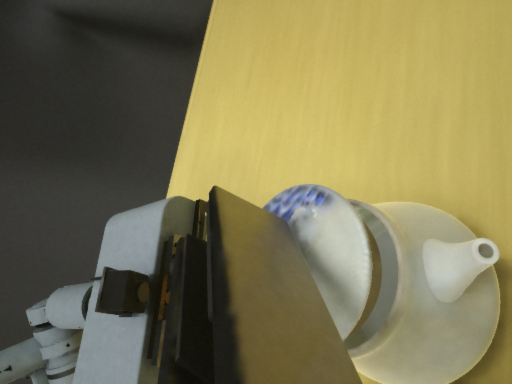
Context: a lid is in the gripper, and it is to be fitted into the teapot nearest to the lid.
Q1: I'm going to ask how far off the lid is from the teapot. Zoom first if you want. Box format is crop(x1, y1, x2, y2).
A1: crop(190, 94, 480, 384)
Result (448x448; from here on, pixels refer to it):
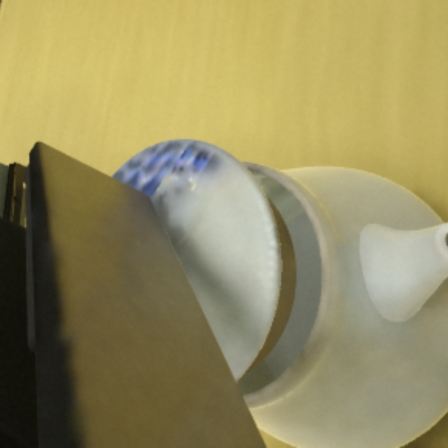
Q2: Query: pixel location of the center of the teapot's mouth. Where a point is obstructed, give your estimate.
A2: [216, 276]
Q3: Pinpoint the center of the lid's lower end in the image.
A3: [204, 273]
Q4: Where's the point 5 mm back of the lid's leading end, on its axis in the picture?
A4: [191, 271]
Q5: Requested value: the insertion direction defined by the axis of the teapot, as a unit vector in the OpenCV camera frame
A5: [0.75, 0.29, 0.59]
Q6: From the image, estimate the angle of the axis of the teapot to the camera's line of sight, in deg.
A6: 40°
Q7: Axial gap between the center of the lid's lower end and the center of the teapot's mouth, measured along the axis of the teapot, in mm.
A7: 3.9 mm
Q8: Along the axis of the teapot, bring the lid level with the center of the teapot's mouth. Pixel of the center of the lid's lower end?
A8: [213, 275]
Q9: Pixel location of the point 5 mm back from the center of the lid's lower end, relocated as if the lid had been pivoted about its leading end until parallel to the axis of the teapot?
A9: [191, 270]
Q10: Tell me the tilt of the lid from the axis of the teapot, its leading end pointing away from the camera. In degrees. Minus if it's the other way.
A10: +2
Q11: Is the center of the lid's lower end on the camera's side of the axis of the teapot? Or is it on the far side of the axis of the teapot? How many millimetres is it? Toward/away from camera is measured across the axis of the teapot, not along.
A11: Far side, 1.0 mm
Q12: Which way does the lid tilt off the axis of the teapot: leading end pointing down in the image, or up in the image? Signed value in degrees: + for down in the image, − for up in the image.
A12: -2
